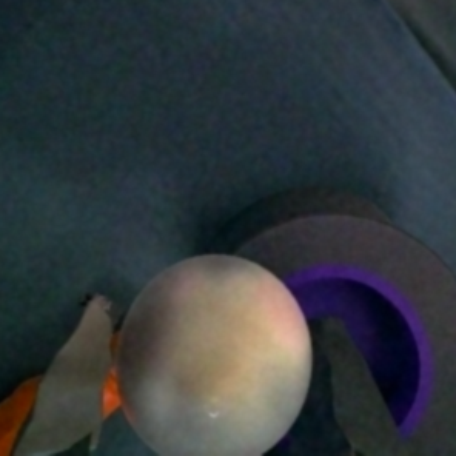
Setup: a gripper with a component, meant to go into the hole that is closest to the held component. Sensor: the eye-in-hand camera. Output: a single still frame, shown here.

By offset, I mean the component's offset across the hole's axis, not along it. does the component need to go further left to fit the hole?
no
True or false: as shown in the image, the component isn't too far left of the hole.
False
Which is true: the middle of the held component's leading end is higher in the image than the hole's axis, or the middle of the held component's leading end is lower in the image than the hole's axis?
higher
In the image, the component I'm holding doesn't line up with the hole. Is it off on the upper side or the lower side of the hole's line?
upper
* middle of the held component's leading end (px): (216, 350)
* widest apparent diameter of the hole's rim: 178 px
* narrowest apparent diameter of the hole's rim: 170 px
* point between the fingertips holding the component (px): (214, 303)
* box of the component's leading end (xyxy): [120, 254, 310, 449]
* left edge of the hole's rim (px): (248, 363)
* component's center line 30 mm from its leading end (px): (207, 396)
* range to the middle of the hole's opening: 15.1 cm
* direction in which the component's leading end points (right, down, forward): [-0.03, 0.08, 1.00]
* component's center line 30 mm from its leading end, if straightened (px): (194, 392)
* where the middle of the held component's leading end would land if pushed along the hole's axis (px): (225, 333)
